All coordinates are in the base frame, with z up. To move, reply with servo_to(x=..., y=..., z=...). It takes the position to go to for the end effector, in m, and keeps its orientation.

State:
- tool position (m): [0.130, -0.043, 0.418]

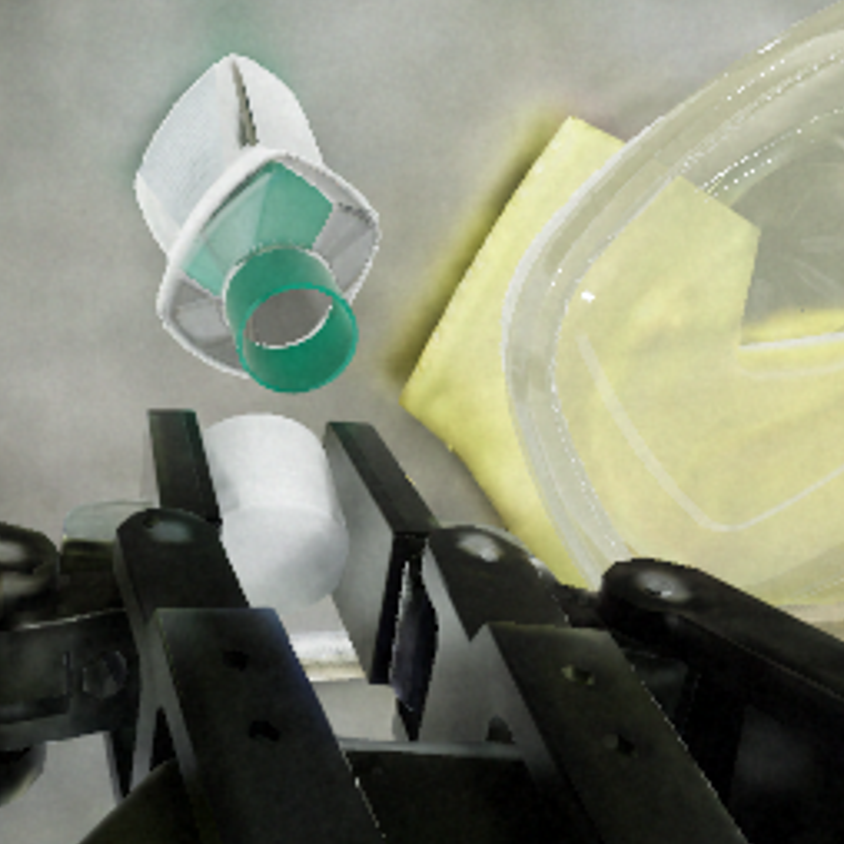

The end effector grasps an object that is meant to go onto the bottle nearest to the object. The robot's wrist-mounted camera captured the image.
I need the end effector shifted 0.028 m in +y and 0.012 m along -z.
servo_to(x=0.130, y=-0.015, z=0.406)

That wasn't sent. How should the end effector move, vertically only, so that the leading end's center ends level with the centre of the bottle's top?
servo_to(x=0.130, y=-0.043, z=0.396)
